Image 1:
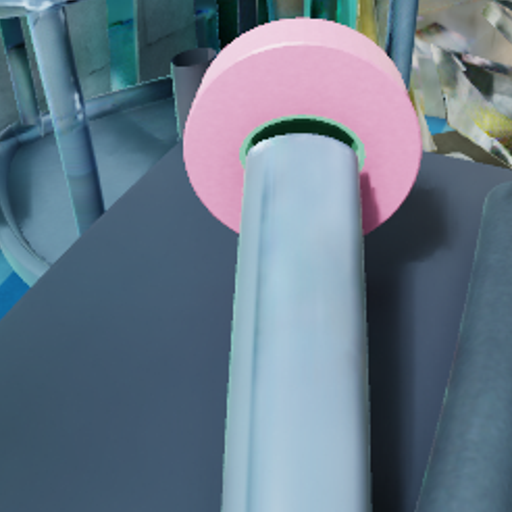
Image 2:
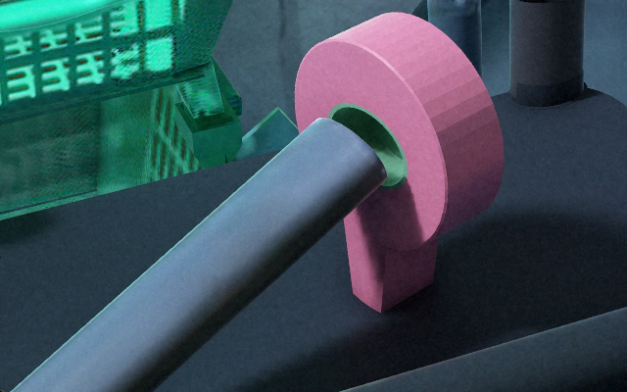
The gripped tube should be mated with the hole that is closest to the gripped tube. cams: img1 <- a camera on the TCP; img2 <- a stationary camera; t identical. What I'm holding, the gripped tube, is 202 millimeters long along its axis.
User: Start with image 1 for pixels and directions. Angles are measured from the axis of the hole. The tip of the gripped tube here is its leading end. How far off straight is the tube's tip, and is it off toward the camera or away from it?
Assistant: 18.6°, toward the camera
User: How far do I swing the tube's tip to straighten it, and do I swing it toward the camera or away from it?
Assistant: 18.6°, away from the camera
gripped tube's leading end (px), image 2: (351, 149)
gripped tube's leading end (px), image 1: (302, 161)
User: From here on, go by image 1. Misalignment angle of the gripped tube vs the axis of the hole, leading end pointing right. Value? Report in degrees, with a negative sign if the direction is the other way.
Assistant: 0.3
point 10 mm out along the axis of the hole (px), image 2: (343, 158)
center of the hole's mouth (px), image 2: (366, 146)
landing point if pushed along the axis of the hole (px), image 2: (366, 141)
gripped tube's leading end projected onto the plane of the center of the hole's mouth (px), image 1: (302, 151)
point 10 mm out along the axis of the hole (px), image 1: (302, 172)
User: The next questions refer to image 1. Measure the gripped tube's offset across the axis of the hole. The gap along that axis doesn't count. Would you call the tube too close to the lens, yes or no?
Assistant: Yes
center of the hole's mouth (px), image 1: (302, 156)
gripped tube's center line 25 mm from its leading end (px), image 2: (296, 198)
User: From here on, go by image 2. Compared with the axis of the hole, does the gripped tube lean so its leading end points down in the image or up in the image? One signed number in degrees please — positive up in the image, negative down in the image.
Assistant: 14.1
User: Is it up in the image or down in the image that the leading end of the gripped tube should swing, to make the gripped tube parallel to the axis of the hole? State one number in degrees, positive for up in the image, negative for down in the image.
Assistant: -14.1
